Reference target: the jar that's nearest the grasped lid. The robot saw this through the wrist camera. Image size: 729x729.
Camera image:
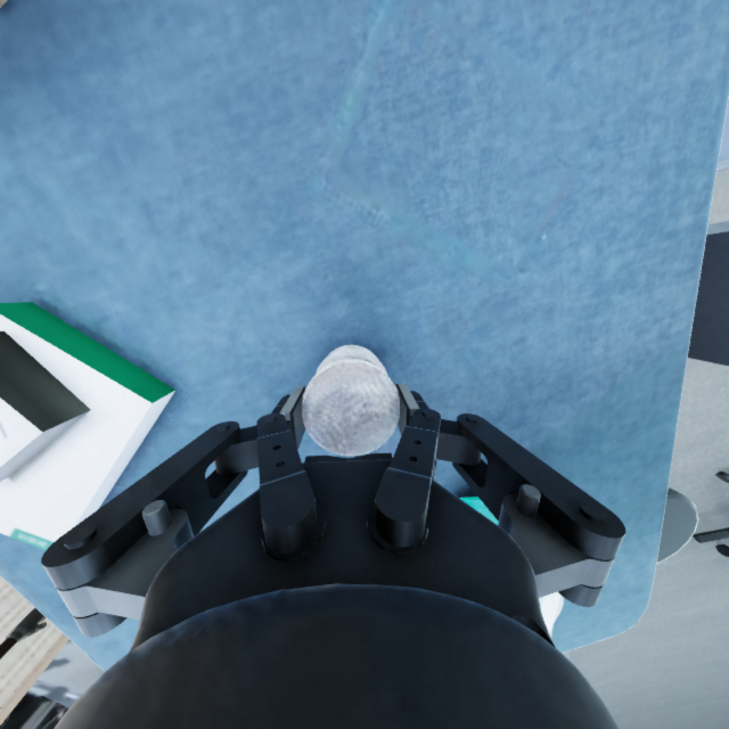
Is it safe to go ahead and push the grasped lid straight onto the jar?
No. Swing the grasped lid's tail end 8° further from the camera, pivoting on its leading end. Then slide it straight on.
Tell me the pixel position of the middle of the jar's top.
[351, 389]
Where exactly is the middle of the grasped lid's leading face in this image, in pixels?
[351, 404]
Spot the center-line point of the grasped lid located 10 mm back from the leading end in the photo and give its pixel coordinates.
[351, 409]
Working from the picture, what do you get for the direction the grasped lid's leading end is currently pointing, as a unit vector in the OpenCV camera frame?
[-0.04, -0.17, 0.98]
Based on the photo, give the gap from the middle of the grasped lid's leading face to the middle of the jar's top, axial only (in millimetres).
21.4 mm
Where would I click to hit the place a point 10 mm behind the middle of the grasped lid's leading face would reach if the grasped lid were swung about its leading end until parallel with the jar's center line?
[351, 412]
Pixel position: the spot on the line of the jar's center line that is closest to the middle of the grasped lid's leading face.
[351, 403]
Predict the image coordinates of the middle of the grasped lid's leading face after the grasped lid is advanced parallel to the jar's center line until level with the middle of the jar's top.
[351, 390]
